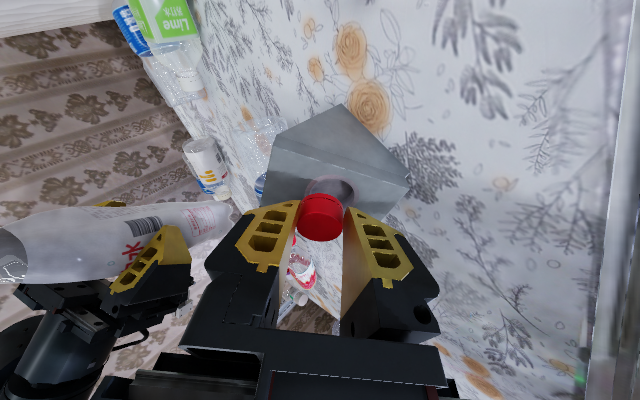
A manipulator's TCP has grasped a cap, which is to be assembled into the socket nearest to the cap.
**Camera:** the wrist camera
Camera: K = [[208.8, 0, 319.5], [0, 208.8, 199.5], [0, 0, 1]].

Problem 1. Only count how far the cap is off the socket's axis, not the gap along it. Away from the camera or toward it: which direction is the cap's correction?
Away from the camera.

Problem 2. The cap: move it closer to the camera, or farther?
Farther

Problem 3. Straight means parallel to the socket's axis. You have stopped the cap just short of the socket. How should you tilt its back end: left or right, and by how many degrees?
Right, 3°

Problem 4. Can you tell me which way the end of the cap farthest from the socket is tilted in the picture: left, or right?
Left

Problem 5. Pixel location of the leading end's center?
(321, 209)

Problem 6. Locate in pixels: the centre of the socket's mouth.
(331, 196)

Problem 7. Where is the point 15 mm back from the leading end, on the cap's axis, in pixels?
(318, 226)

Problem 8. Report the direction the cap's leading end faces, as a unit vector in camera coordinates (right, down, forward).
[0.10, -0.70, 0.71]

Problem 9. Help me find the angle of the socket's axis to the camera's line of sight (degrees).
44 deg

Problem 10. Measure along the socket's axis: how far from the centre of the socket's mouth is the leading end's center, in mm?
20 mm

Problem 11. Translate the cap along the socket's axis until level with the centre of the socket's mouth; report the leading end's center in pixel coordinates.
(322, 188)

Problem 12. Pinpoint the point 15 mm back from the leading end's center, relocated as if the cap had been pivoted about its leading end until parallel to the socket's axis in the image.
(320, 226)
